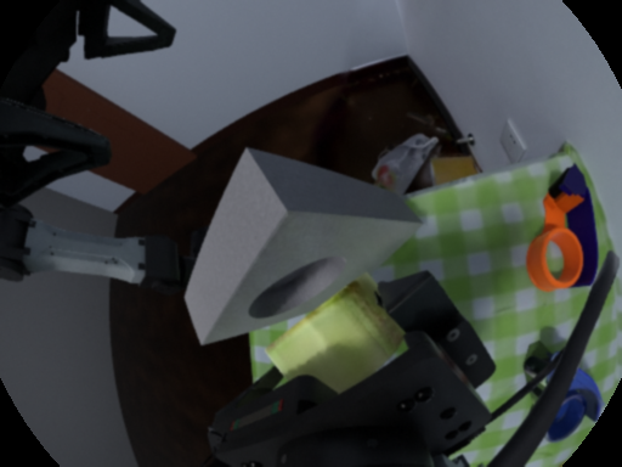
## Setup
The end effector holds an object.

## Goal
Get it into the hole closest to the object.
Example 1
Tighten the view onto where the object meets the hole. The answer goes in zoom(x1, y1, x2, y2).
zoom(130, 140, 370, 380)
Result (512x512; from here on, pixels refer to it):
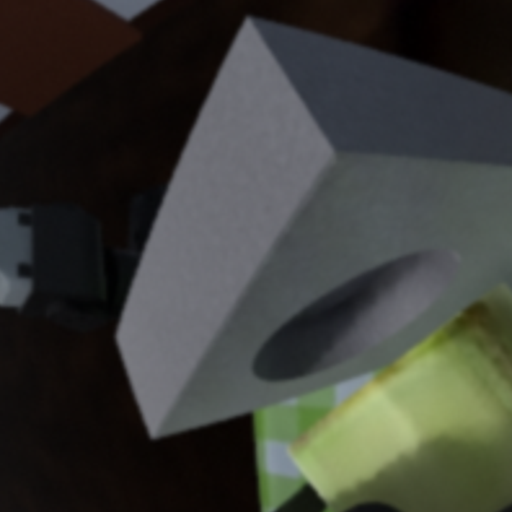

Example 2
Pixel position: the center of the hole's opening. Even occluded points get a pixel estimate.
[360, 322]

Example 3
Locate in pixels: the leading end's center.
[398, 370]

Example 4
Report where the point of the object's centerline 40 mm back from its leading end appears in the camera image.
[479, 469]

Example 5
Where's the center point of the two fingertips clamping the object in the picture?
[446, 403]

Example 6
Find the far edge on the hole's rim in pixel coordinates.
[374, 345]

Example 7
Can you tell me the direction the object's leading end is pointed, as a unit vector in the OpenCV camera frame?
[-0.61, -0.73, 0.32]

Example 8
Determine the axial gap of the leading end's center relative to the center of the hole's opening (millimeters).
26 mm

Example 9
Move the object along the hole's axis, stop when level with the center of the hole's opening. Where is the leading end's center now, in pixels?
[357, 301]

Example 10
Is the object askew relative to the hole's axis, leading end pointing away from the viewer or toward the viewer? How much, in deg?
Toward, 7°

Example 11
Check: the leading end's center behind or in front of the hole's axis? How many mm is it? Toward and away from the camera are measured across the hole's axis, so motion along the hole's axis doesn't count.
Can't tell exactly from this view: probably between 36 mm in front and 21 mm in front. A closer look or another angle would help.

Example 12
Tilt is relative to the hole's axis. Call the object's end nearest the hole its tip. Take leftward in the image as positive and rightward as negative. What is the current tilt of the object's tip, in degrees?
7°

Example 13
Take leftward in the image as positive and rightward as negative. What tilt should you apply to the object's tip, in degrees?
-7°

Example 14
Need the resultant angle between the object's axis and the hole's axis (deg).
9°
